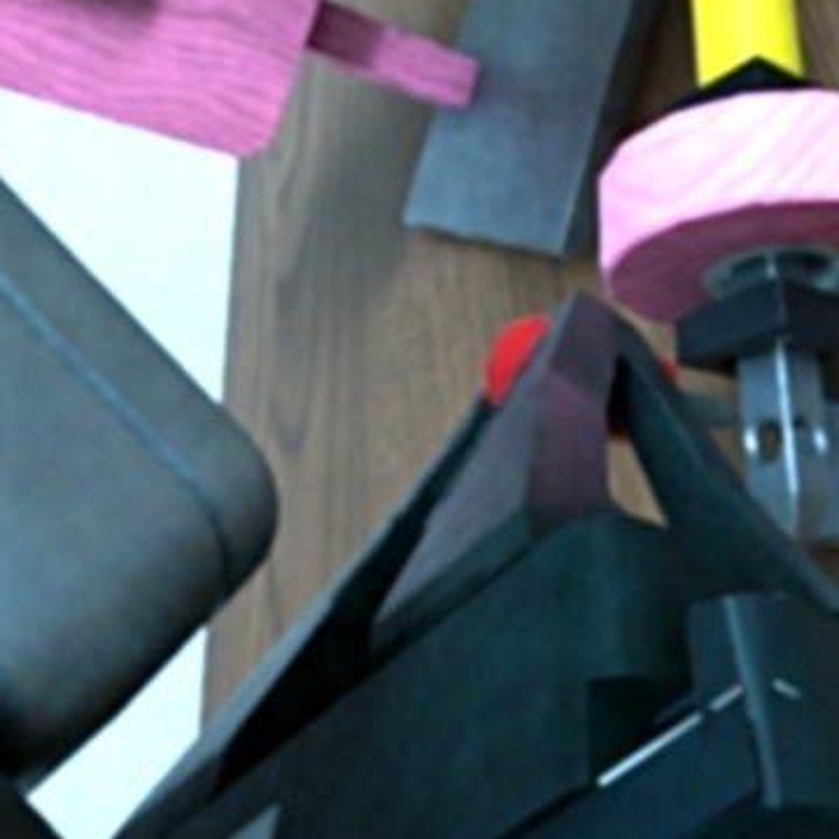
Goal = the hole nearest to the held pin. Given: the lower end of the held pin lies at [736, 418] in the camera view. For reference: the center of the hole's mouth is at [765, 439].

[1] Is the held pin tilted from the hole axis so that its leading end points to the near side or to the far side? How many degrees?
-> far side, 10 degrees
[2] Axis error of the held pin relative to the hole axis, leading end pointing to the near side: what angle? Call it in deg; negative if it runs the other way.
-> -10
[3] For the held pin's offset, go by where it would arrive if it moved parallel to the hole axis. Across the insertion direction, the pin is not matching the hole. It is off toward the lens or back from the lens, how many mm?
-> Back from the lens, 6.0 mm.
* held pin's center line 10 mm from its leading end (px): [705, 411]
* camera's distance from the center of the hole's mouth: 20.2 cm
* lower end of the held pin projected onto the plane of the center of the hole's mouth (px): [744, 420]
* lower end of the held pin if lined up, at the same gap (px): [757, 438]
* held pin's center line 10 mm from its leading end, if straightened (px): [697, 410]
